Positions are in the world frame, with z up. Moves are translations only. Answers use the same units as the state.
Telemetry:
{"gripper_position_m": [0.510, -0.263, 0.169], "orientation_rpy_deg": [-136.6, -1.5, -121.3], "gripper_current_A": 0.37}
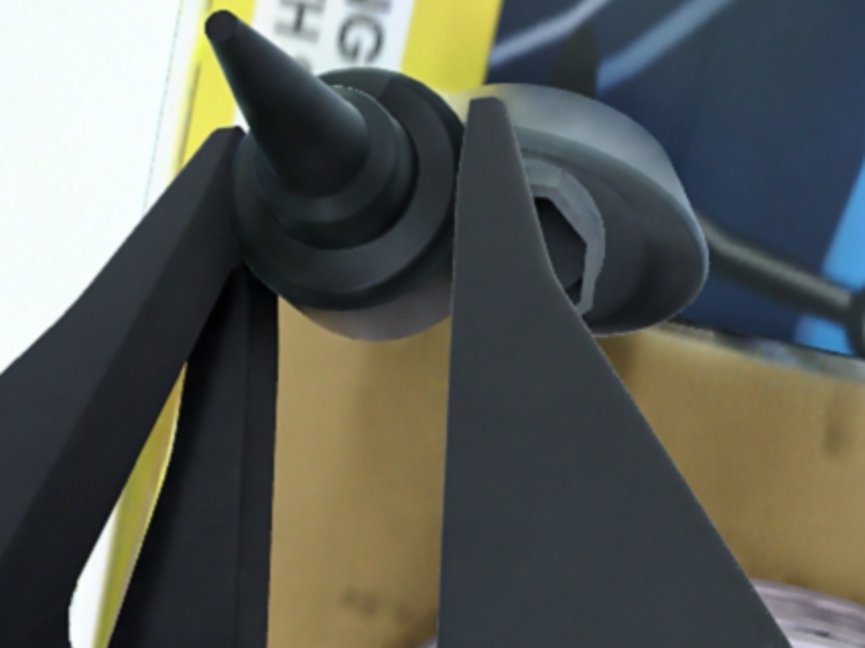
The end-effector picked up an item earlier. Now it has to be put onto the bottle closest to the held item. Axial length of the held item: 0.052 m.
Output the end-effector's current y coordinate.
-0.263
